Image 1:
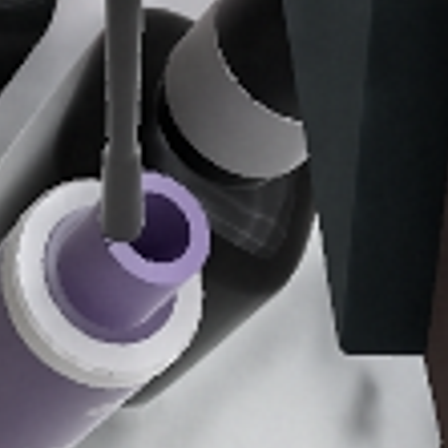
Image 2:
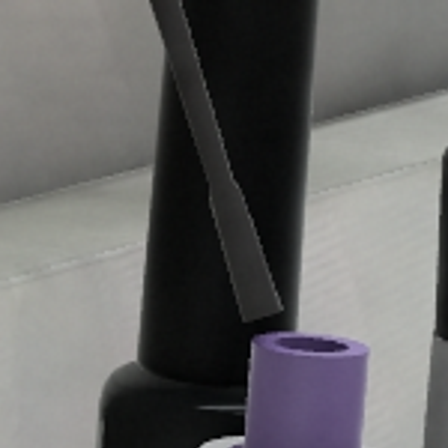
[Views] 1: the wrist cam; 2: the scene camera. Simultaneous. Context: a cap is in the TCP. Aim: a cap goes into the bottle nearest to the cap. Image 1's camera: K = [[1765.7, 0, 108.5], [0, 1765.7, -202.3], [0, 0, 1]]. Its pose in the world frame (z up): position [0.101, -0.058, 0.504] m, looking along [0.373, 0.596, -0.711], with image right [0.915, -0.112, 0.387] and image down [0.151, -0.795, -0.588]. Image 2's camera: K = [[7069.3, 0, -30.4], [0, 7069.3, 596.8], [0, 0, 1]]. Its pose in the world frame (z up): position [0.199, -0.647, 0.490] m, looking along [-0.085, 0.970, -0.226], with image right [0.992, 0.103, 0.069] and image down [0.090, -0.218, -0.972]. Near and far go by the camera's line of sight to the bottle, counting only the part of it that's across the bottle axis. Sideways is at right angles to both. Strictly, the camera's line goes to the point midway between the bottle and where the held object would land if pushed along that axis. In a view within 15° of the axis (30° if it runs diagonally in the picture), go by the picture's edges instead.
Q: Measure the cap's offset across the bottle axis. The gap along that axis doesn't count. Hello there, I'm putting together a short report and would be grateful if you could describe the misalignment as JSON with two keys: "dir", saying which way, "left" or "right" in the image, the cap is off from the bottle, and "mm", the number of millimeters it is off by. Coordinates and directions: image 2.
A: {"dir": "left", "mm": 4.7}

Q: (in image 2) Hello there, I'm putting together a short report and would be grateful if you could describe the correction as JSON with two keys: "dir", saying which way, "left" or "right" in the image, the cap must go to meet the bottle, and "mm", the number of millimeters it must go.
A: {"dir": "right", "mm": 4.7}

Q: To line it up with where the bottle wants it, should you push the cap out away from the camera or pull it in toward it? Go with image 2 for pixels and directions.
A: Push out

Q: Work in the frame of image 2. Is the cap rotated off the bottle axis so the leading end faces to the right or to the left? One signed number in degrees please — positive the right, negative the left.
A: 22

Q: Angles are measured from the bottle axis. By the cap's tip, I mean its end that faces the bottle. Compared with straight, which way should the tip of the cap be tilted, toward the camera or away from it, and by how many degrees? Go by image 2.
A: Away from the camera, 8°

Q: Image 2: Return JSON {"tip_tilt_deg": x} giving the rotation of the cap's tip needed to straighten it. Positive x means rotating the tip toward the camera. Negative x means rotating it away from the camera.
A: {"tip_tilt_deg": -8}

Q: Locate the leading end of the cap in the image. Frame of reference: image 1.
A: (122, 223)

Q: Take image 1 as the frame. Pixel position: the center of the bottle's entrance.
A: (155, 227)

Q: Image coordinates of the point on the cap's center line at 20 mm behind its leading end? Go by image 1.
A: (123, 100)

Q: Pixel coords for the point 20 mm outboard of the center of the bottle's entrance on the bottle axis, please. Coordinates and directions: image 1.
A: (251, 129)

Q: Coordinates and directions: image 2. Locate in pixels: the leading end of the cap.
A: (263, 316)

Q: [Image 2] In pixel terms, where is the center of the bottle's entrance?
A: (310, 344)

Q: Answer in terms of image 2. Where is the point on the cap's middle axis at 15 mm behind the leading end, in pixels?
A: (215, 163)

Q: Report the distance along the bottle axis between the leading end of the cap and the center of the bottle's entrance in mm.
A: 2.5 mm

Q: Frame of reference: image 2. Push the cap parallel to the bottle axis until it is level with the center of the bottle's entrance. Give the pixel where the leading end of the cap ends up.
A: (260, 342)

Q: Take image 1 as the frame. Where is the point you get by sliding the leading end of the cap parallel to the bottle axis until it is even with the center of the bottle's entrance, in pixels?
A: (111, 235)

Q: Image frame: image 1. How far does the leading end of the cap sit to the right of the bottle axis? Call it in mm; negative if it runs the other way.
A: -2.4

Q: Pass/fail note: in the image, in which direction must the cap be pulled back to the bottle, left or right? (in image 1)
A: Right
